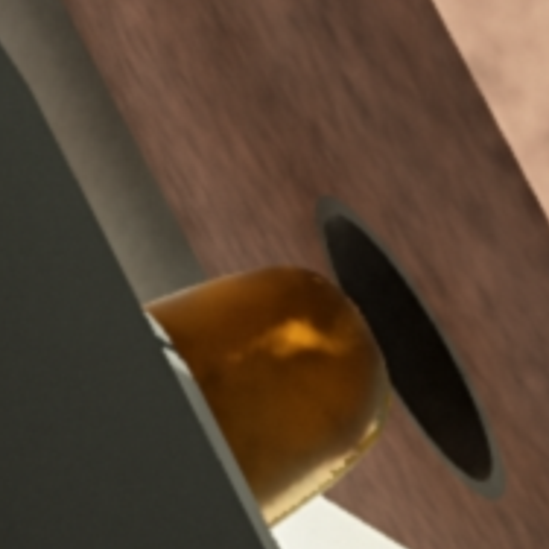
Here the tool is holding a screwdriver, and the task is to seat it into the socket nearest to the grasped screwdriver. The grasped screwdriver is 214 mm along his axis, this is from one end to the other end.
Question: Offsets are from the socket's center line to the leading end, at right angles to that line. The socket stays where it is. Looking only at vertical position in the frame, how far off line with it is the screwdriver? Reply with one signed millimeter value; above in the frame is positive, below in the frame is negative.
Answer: +3 mm
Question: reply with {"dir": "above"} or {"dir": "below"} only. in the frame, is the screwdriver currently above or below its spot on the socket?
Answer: {"dir": "above"}
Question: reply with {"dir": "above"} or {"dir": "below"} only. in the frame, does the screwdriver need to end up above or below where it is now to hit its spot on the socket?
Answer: {"dir": "below"}
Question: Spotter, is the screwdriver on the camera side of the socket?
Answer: No
